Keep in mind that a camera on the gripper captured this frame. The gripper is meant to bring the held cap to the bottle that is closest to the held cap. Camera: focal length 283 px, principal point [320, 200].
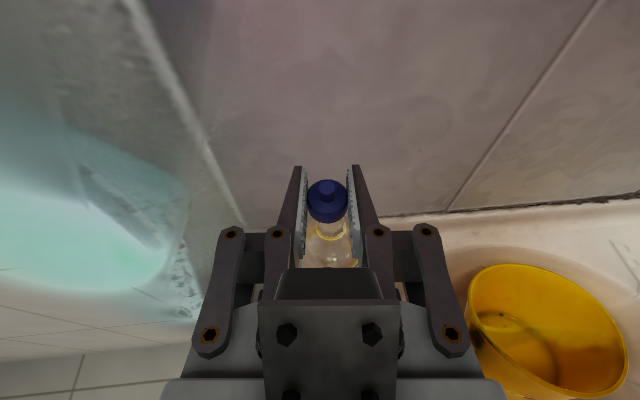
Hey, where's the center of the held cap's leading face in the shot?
[327, 204]
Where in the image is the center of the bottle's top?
[330, 220]
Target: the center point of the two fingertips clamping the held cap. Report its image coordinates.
[327, 183]
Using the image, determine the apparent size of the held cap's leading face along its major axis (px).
41 px
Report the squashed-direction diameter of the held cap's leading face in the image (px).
36 px
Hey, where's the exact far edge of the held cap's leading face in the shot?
[327, 187]
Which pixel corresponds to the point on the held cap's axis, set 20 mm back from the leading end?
[327, 189]
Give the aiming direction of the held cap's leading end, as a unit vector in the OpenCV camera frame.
[0.04, 0.45, 0.89]
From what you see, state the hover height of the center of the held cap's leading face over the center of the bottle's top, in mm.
25.9 mm
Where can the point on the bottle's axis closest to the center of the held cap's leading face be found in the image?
[331, 200]
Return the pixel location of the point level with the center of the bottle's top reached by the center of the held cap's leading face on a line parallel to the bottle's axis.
[327, 224]
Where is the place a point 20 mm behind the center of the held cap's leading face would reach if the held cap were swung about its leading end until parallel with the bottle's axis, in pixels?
[327, 186]
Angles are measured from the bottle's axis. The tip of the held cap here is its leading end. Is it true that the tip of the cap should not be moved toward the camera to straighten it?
No
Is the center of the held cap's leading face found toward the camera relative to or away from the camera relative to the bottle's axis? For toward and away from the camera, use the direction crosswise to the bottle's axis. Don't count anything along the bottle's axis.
Toward
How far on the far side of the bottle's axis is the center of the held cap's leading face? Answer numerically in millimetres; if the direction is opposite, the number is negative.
-3.1
